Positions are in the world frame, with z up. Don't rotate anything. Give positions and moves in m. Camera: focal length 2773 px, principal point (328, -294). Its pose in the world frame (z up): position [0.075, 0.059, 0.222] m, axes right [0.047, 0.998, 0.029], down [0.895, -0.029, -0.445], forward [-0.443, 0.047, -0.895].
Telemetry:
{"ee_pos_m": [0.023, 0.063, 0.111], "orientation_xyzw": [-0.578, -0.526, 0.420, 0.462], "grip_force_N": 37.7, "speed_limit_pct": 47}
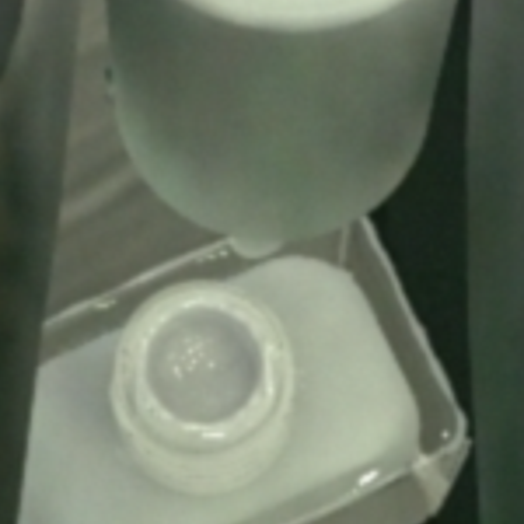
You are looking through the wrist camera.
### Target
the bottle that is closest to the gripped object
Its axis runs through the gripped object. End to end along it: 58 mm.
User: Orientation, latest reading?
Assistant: [-0.578, -0.526, 0.420, 0.462]
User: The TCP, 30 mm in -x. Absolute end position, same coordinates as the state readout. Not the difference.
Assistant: [-0.007, 0.063, 0.111]
